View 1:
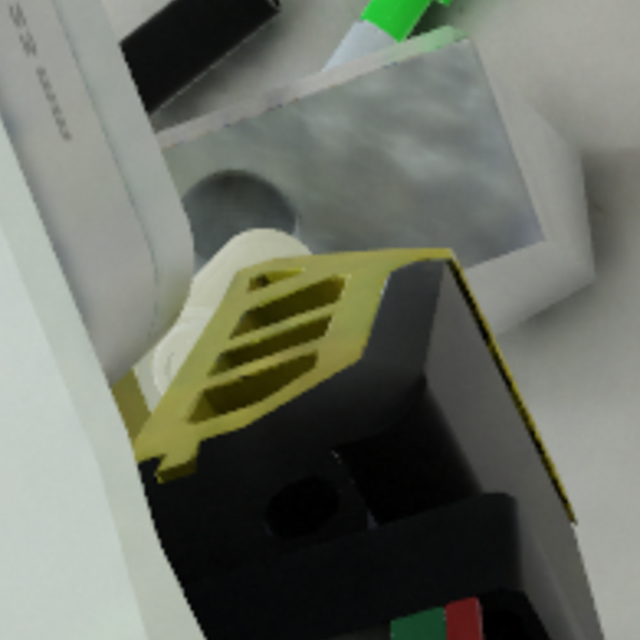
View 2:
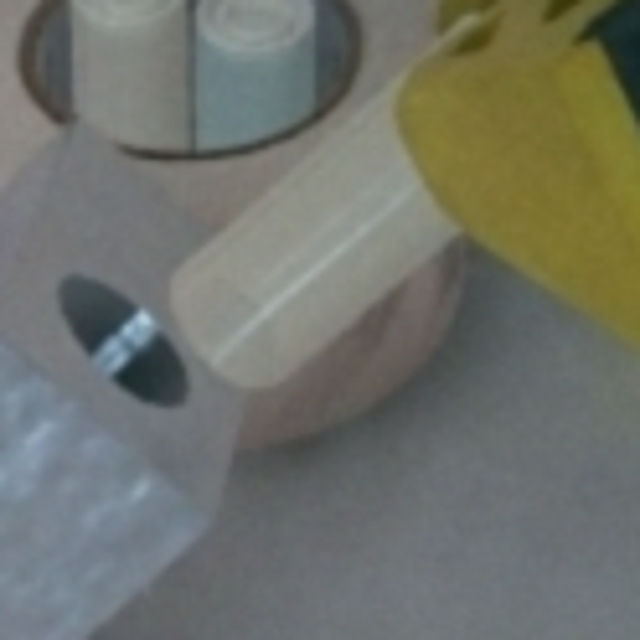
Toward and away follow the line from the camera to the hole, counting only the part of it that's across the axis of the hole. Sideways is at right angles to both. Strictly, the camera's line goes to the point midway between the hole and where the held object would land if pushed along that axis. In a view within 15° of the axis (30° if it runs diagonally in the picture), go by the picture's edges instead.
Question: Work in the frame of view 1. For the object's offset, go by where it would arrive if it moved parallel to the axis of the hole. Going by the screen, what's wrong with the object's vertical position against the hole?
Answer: It's low
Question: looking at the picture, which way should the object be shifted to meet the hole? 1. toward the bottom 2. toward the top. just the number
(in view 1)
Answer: 2
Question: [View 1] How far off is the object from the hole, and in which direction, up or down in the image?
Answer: 5.5 mm down
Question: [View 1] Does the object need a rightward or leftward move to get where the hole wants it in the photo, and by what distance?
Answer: Leftward, 4.2 mm
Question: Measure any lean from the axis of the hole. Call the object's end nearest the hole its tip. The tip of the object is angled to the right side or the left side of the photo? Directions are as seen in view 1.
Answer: It is angled to the right side.
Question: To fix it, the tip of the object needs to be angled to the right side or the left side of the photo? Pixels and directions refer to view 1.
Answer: It needs to be angled to the left side.
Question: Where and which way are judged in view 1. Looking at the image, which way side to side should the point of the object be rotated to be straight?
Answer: Left
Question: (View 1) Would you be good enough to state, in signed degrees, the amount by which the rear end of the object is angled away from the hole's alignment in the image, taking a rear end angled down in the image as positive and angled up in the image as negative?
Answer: +3°
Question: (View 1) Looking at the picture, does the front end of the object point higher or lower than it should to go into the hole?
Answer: higher
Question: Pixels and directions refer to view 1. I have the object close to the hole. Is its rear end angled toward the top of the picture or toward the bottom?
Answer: Bottom
